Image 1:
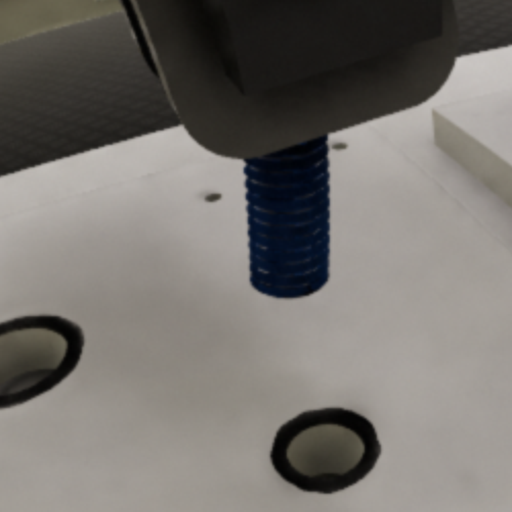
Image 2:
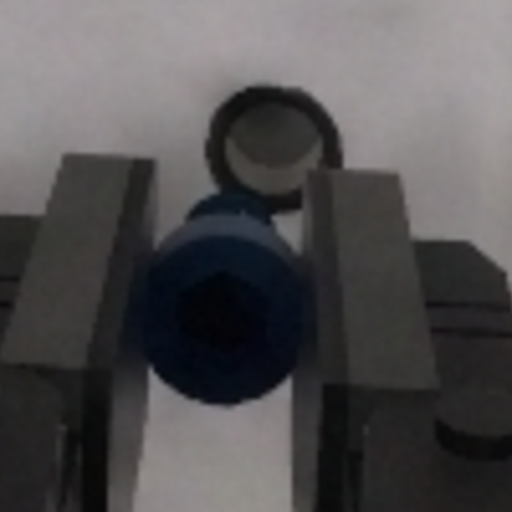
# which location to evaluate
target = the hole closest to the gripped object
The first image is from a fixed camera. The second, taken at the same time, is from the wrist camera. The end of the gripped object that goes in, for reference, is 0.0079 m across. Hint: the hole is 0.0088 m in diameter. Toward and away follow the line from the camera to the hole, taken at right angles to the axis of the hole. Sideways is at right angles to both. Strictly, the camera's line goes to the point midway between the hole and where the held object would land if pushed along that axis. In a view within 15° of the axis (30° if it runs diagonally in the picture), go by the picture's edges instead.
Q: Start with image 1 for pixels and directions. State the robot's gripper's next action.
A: Swing the gripped object's back end 7° left, pivoting on its leading end. Shift the gripped object 2 mm right and 3 mm to the near side. Then slide it straight in.
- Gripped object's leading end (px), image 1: x=289, y=277
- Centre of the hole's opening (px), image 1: x=325, y=447
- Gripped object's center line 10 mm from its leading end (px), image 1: x=287, y=182
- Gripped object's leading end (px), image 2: x=229, y=236
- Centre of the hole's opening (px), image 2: x=273, y=150
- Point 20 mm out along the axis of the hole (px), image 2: x=269, y=219
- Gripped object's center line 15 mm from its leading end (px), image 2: x=226, y=278
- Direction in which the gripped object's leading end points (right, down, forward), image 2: [0.03, -0.06, 1.00]
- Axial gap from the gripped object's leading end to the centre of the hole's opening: 21 mm
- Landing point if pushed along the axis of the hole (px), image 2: x=237, y=163
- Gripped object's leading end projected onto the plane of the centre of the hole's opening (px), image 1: x=305, y=431
